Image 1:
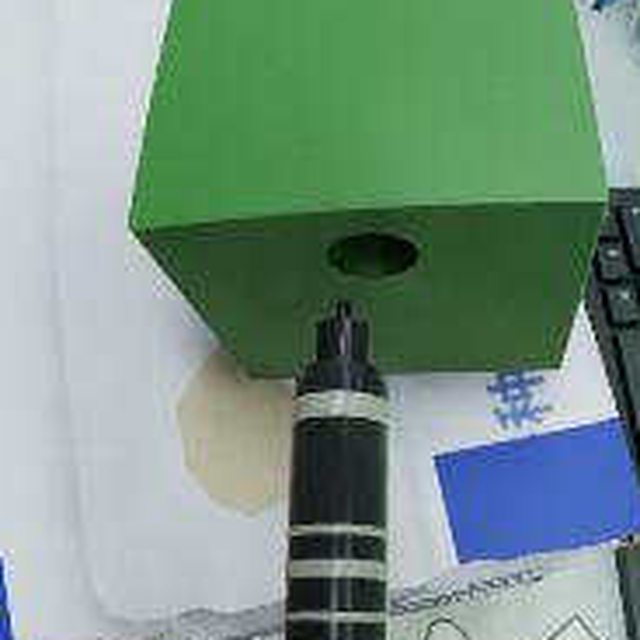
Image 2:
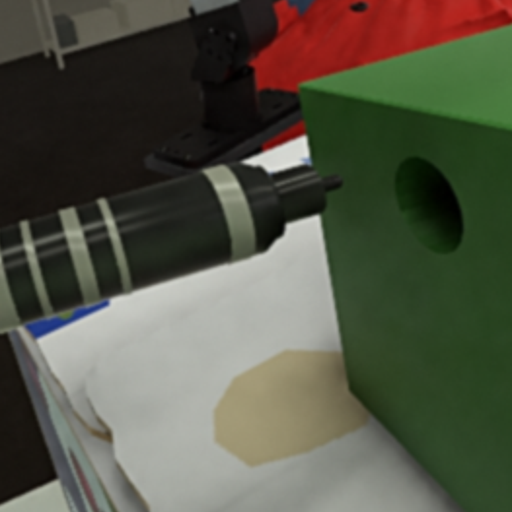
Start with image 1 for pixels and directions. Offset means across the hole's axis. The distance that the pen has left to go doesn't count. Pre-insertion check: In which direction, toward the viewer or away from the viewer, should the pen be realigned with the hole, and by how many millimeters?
Away from the viewer, 5 mm

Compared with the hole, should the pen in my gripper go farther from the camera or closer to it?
It should go farther from the camera.

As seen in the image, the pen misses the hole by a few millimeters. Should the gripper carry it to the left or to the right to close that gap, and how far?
To the right, 4 mm
